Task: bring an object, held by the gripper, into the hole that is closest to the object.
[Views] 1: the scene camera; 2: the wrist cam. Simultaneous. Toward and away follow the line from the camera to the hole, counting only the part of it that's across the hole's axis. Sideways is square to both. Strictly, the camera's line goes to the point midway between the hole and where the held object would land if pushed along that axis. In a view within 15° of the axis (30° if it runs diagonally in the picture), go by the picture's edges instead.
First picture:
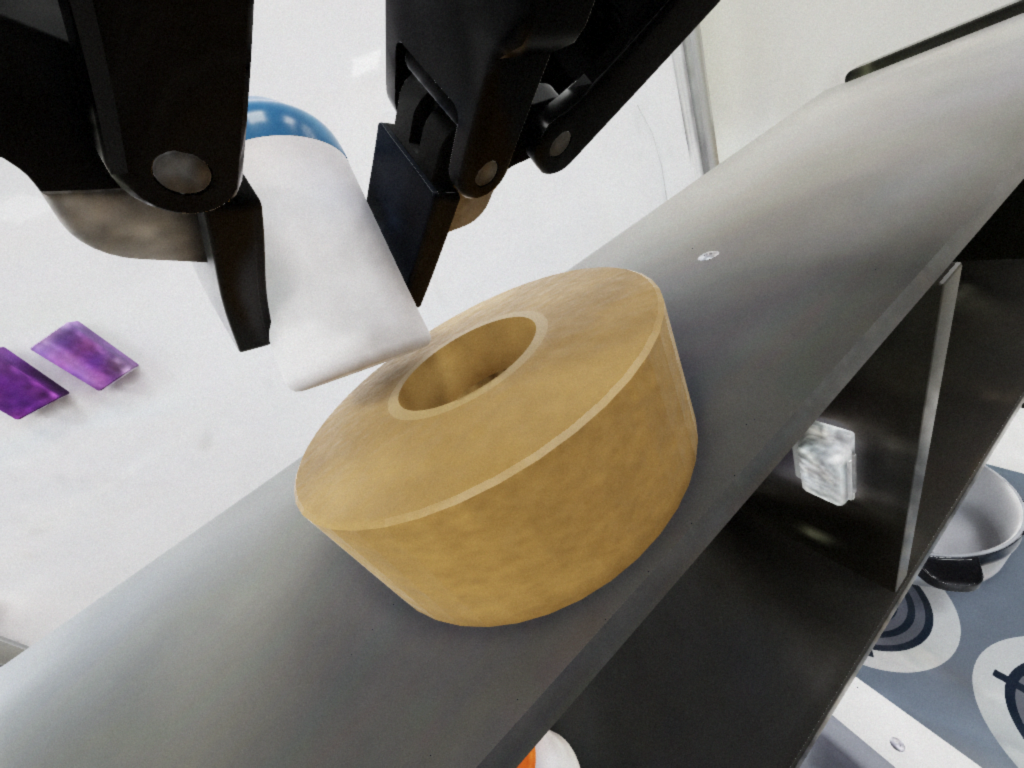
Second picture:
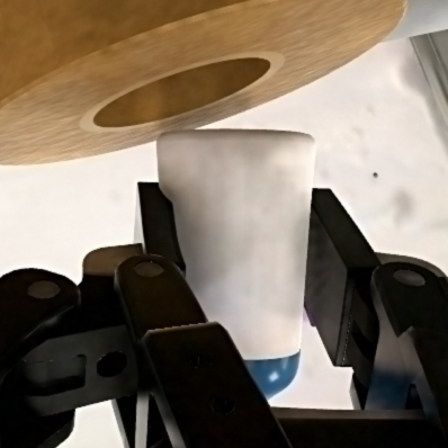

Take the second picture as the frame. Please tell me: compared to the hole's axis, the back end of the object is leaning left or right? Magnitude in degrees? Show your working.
Leading end at (234, 133)
30 mm back along its center line: (232, 269)
If it were straight, that would be at (278, 264)
The difference has a component of 45.6 px left
At about 4.68 px/mm, that's 45.6 / 4.68 = 9.7 mm
Its back end leans asin(9.7 / 30) = 19° that way, so its leading end points right
So: 19 degrees left

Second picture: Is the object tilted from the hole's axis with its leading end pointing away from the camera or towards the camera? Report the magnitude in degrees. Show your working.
If it were straight, the object would be seen about 82° from end-on
It's seen about 86° from end-on
Its back end leans 86 - 82 = 4° away from the camera, so its leading end points towards the camera
So: 4 degrees towards

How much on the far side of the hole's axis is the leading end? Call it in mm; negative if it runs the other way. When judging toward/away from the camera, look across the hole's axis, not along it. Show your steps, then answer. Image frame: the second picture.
The second picture: leading end at (234, 133), hole at (180, 95)
The first picture: leading end at (367, 367), hole at (465, 358)
Let g be the gap along the axis, d the offset away from the second picture's camera, and s the offset to the right in the second picture
s ≈ 7.9 mm
In the second picture it looks 11.7 mm out along the axis: 0.98 g + 0.22 d - 0.01 s = 11.7
In the first picture it looks -21.8 mm across the axis (right is positive): -0.67 d - 0.74 s = -21.8
Solving: g = 6.7 mm, d = 23.8 mm
So: +23.8
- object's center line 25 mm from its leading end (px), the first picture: (324, 268)
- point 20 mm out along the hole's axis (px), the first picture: (416, 279)
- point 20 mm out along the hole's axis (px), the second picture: (212, 194)
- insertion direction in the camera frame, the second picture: [-0.28, -0.94, 0.18]
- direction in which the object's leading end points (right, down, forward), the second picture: [0.02, -1.00, 0.04]
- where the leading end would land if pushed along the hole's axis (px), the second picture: (224, 104)
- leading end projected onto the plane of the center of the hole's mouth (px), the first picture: (384, 388)

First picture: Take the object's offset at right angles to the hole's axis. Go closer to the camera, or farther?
Closer.
